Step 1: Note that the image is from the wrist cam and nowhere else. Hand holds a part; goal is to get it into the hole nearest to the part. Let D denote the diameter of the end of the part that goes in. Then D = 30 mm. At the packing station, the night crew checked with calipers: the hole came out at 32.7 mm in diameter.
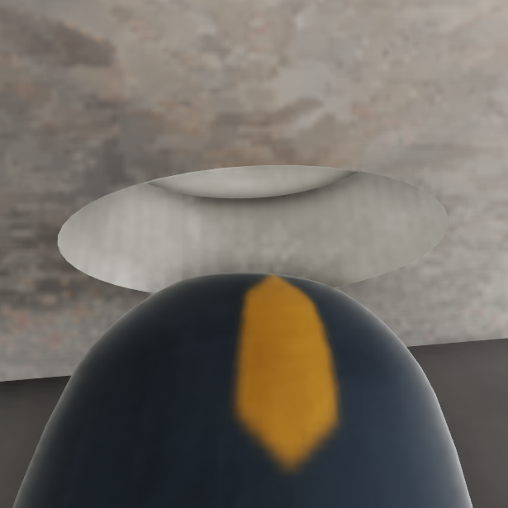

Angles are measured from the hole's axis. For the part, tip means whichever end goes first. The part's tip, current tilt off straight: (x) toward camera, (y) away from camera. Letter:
x
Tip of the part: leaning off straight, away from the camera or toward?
Toward
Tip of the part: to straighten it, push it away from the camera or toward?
Away
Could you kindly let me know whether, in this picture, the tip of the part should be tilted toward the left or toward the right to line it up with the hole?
The tip should be tilted toward the left.
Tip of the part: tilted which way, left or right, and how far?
6° to the right
